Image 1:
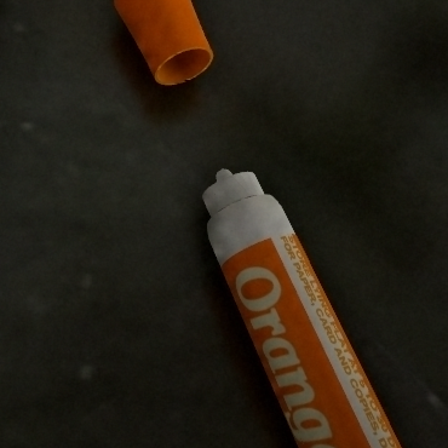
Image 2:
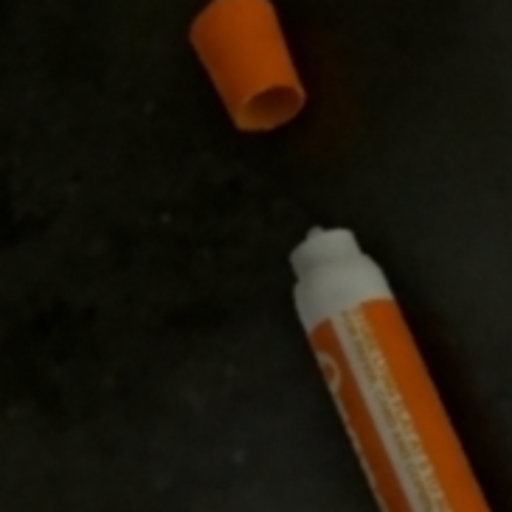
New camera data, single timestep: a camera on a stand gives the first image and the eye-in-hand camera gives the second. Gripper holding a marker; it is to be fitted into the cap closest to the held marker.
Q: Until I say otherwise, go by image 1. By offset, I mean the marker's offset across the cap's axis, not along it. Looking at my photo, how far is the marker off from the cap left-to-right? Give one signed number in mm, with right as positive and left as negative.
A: -2 mm

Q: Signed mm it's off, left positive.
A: 2 mm
